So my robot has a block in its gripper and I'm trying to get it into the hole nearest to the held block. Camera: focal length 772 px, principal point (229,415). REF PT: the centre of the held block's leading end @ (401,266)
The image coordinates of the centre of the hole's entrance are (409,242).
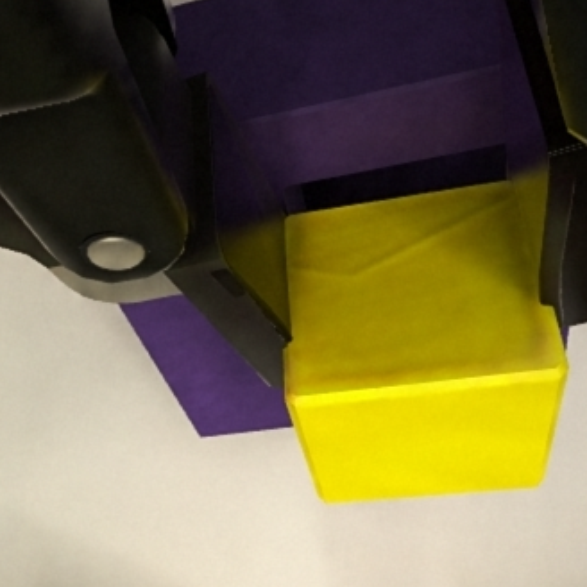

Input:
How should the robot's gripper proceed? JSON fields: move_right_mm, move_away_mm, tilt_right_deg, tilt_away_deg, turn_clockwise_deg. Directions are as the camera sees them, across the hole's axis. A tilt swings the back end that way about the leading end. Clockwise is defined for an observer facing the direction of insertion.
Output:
{"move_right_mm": 1.5, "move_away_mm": 0.4, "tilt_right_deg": 0, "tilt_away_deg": -1, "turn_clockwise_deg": -2}

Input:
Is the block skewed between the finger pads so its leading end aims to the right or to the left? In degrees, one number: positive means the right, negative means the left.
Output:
1

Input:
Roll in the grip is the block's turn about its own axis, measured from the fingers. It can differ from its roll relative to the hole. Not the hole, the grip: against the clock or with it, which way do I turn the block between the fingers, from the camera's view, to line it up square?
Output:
against

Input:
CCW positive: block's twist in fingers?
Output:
-7°
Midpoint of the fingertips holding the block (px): (414,291)
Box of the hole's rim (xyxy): [280, 138, 529, 321]
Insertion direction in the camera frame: [0.03, -0.85, 0.53]
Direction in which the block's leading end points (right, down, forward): [0.03, -0.85, 0.52]
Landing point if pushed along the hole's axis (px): (398,242)
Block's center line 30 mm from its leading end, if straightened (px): (422,449)
